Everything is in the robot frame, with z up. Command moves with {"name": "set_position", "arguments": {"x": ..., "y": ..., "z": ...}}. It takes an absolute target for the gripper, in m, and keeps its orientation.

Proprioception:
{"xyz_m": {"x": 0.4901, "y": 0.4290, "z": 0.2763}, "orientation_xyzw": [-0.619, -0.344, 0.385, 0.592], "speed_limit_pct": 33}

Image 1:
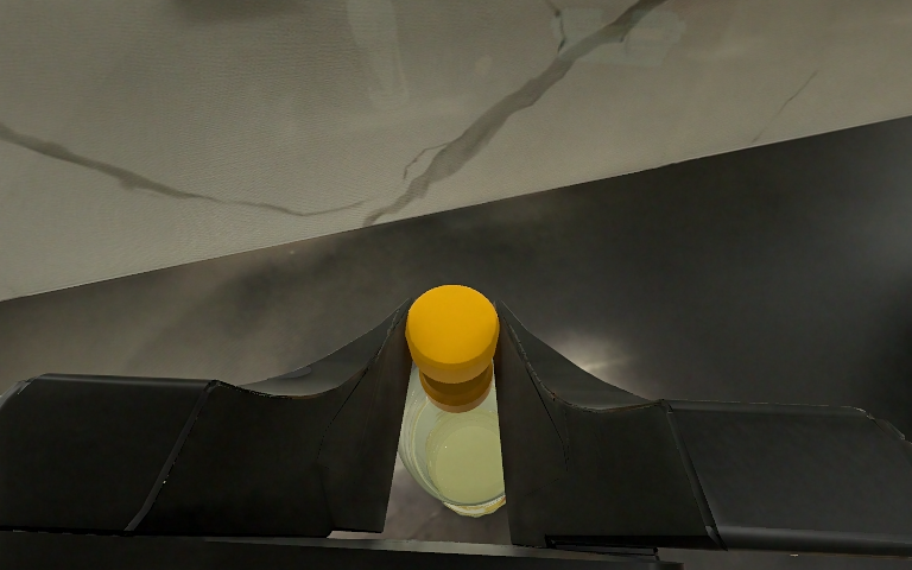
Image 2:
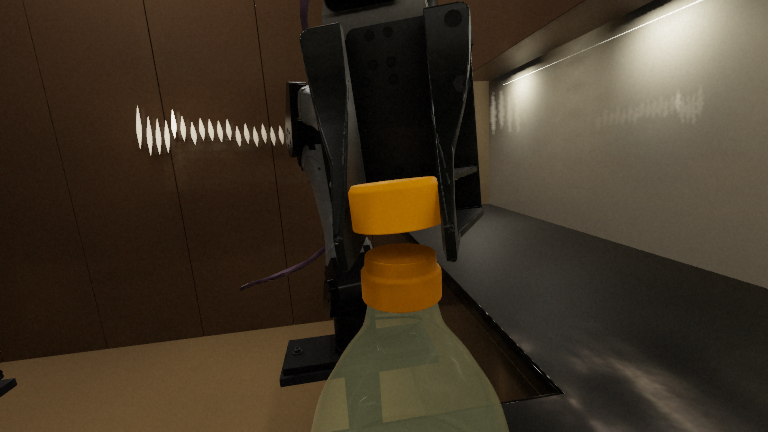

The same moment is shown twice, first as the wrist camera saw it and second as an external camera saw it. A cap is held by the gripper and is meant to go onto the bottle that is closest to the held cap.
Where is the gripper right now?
{"x": 0.4901, "y": 0.4290, "z": 0.2763}
